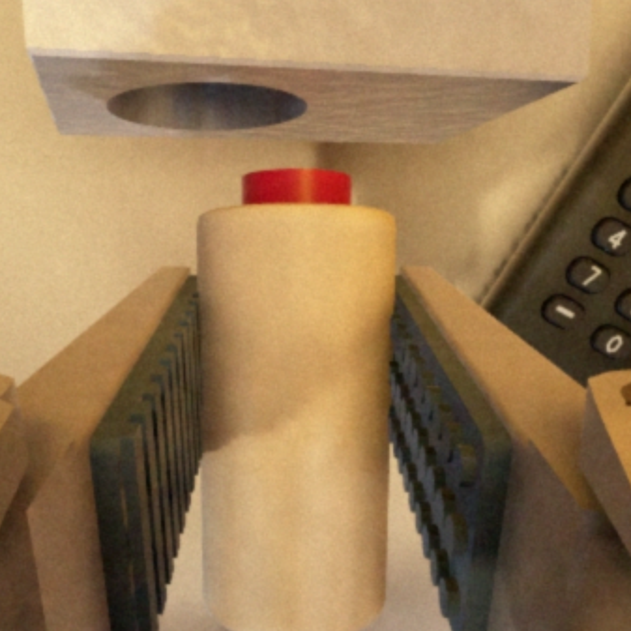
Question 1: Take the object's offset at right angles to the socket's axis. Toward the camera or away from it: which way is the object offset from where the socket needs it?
Toward
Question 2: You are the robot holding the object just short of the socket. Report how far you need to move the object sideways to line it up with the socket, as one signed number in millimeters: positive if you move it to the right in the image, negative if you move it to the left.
-11 mm
